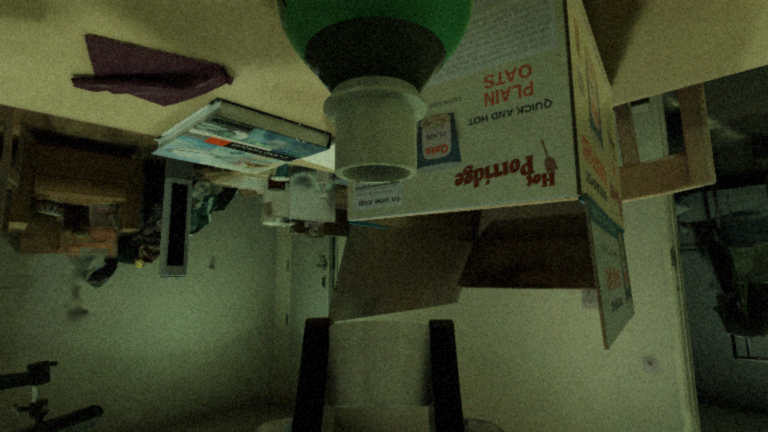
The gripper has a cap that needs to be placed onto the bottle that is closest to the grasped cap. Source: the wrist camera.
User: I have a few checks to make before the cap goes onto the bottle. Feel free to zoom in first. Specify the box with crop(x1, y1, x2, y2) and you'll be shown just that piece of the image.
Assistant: crop(270, 102, 600, 432)
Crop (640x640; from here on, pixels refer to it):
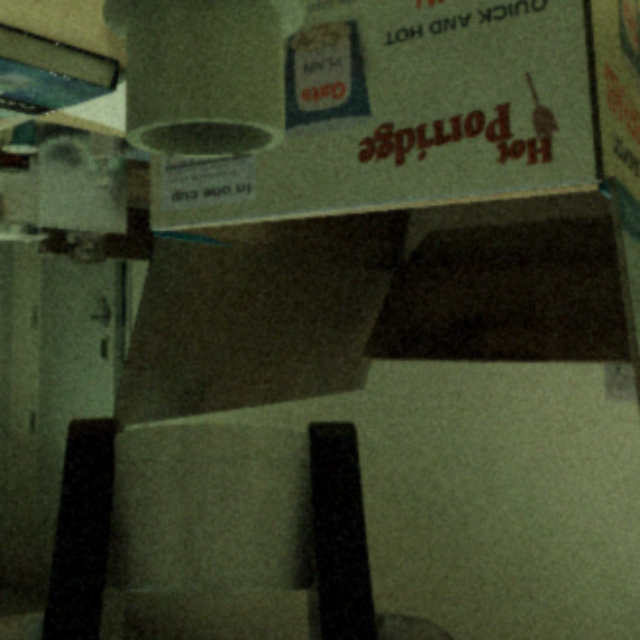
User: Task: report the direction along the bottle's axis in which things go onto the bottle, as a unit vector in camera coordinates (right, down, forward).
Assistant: [-0.01, -0.99, 0.14]
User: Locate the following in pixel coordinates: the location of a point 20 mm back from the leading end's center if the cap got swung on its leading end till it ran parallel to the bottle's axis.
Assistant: (214, 576)
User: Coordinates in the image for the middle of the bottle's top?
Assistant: (205, 140)
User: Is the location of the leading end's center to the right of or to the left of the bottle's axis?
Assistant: right
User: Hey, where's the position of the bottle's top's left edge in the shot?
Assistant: (125, 141)
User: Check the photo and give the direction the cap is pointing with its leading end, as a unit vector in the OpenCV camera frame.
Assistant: [0.00, -0.92, 0.40]
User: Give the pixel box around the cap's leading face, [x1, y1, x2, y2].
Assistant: [112, 423, 313, 452]
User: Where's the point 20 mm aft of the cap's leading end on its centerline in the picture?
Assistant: (212, 582)
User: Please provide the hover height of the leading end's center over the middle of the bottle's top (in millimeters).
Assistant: 46 mm
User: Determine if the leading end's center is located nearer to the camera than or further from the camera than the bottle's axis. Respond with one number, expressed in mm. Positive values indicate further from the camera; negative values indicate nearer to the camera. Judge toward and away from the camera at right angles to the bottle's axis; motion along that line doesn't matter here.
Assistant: 3
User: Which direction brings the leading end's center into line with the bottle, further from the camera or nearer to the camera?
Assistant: nearer
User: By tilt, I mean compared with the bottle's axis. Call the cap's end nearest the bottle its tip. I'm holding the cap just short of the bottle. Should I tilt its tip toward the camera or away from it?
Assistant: Toward the camera.
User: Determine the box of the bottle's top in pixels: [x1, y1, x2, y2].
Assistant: [126, 119, 285, 158]
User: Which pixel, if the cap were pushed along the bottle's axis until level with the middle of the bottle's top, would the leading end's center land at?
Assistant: (210, 145)
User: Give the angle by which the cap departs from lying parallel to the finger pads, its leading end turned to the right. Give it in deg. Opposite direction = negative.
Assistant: 0
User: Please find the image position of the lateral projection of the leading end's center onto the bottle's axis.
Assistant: (208, 442)
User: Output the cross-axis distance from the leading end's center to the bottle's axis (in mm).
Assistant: 3 mm
